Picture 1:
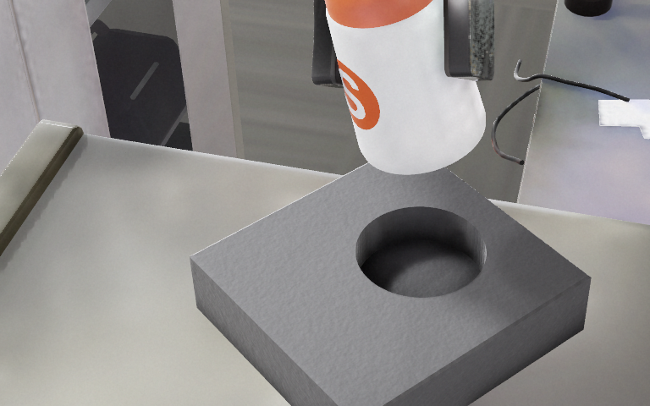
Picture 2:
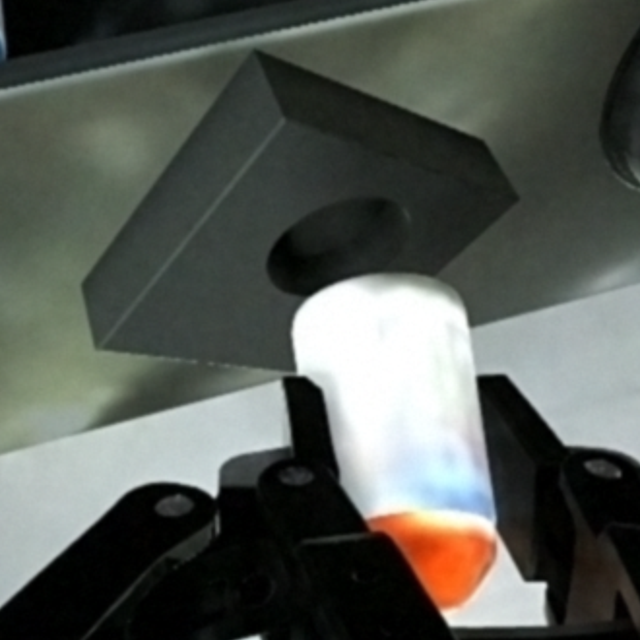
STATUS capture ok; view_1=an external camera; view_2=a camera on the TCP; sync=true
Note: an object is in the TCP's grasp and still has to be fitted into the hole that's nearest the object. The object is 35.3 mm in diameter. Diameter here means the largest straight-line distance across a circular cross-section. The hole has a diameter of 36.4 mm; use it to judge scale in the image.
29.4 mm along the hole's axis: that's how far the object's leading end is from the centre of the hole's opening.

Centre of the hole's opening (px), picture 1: [420, 250]
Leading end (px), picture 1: [423, 134]
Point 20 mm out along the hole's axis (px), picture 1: [421, 196]
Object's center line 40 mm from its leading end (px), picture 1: [388, 12]
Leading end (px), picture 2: [376, 318]
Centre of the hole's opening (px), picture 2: [339, 249]
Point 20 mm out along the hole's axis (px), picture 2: [368, 316]
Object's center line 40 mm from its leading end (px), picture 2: [405, 508]
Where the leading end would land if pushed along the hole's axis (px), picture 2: [329, 212]
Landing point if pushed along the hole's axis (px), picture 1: [421, 213]

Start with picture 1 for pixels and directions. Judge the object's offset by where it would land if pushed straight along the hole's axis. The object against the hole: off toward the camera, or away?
away

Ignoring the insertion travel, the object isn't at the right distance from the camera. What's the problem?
It's too far from the camera.

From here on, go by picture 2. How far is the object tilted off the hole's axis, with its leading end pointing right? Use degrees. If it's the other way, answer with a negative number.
13

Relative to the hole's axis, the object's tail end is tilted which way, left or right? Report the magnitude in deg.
Left, 13°
